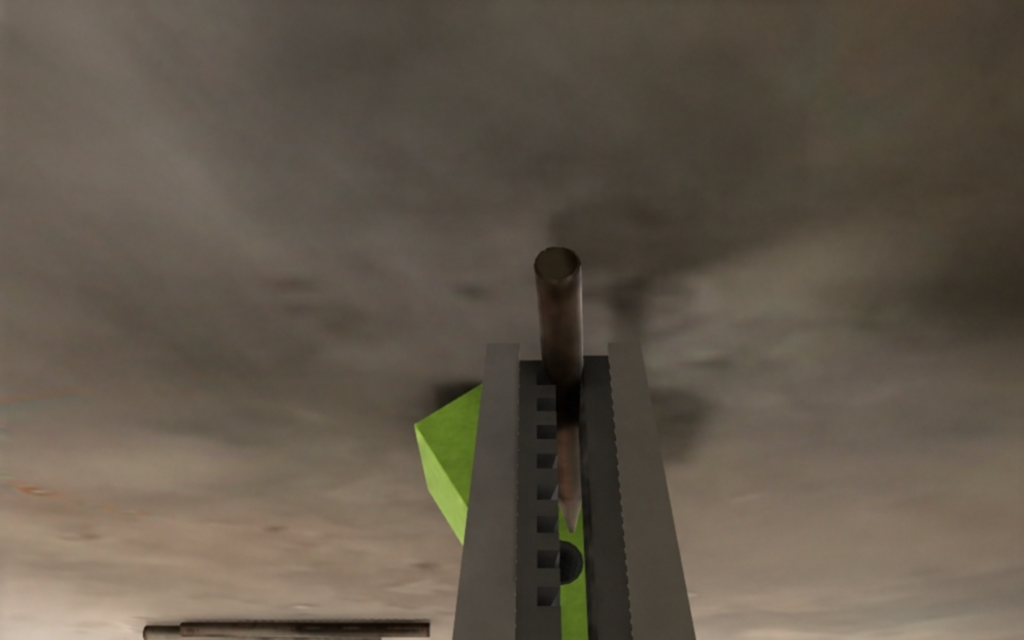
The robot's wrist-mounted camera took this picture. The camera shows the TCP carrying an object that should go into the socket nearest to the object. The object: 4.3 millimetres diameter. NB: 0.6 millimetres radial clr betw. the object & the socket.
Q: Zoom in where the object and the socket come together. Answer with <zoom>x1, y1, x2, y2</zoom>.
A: <zoom>440, 380, 660, 600</zoom>
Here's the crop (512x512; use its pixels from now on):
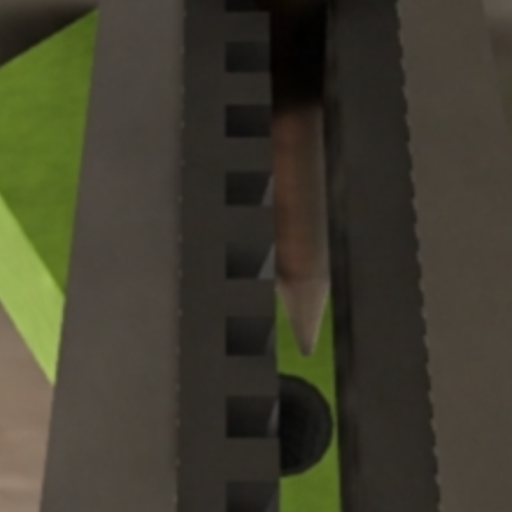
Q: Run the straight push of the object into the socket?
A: Not yet. Swing the object's back end 5° to the right and 5° nearer to the camera, pivoting on its leading end. Move the object 0.8 mm to the left and 3.8 mm nearer to the camera. Then slide it straight in.
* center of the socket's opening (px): [281, 424]
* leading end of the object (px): [306, 350]
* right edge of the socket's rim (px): [326, 432]
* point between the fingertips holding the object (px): [286, 25]
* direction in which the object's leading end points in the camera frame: [0.07, 0.54, 0.84]
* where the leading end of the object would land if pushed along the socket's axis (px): [303, 368]
